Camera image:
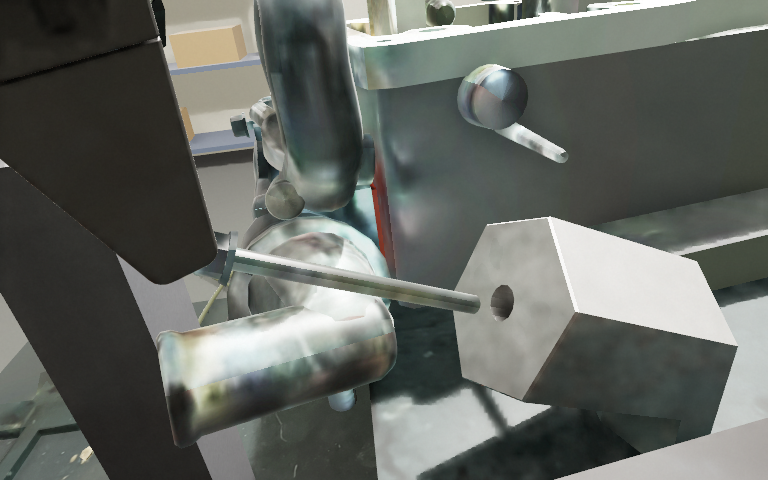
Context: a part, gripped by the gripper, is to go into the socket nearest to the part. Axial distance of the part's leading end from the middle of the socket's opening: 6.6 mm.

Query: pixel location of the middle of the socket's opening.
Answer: x=501, y=302
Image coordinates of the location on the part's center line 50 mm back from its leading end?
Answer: x=255, y=263
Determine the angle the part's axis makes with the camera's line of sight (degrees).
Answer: 55 degrees
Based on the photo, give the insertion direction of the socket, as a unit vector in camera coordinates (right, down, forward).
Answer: [0.90, 0.22, 0.38]
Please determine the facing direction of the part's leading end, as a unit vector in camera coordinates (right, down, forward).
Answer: [0.90, 0.21, 0.38]
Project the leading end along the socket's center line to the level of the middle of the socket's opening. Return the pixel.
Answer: x=499, y=309
